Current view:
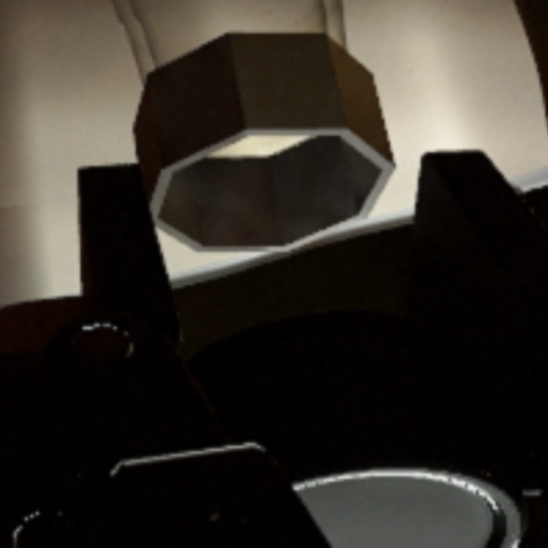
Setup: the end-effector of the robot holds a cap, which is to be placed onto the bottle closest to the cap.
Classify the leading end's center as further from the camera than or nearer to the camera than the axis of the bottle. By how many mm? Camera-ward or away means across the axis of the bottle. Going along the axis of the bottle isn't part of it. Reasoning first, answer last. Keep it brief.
Leading end at [310, 402], bottle at [268, 194]
Gap along the axis ≈ 29.8 mm
Pushed straight on, it lands at [264, 163]
Its miss has a component of 31.4 px nearer to the camera
Scale that way ≈ 4.31 px/mm
Offset = 31.4 / 4.31 = 7.3 mm
So: 7.3 mm nearer

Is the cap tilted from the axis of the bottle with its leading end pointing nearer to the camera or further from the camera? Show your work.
If it were straight, the cap would be seen about 68° from end-on
It's seen about 60° from end-on
Its rear end leans 68 - 60 = 8° nearer to the camera, so its leading end points further from the camera
So: Further
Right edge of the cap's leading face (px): [482, 371]
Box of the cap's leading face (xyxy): [143, 303, 478, 485]
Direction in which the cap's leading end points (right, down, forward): [-0.06, -0.75, 0.66]
